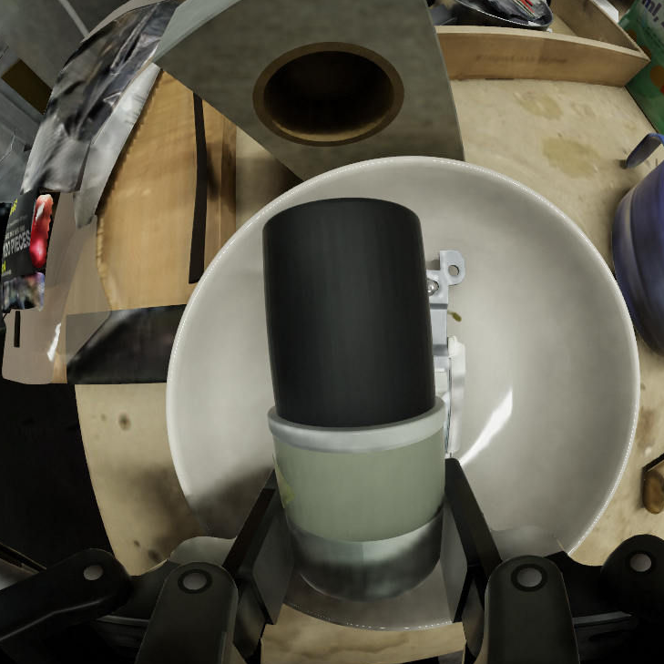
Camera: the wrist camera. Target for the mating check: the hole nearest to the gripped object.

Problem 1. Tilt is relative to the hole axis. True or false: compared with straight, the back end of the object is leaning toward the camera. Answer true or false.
false
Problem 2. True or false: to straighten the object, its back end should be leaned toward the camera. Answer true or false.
true
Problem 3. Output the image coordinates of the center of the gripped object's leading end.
(340, 222)
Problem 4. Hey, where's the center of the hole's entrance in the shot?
(329, 101)
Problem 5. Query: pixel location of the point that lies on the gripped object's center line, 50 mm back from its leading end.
(358, 450)
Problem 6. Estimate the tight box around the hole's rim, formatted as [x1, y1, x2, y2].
[263, 50, 393, 141]
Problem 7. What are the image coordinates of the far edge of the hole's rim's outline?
(333, 141)
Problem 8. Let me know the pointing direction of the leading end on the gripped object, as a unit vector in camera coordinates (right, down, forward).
[-0.08, -1.00, 0.04]
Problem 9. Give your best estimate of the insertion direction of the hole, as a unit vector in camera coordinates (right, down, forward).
[-0.07, -0.98, 0.19]
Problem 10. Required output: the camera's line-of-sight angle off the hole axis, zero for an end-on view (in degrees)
43.9°
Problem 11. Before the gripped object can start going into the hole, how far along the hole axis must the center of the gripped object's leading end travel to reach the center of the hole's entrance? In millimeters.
37.4 mm
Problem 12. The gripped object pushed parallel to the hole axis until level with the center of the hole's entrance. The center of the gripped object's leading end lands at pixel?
(328, 101)
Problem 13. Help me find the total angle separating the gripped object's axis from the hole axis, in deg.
8.4°
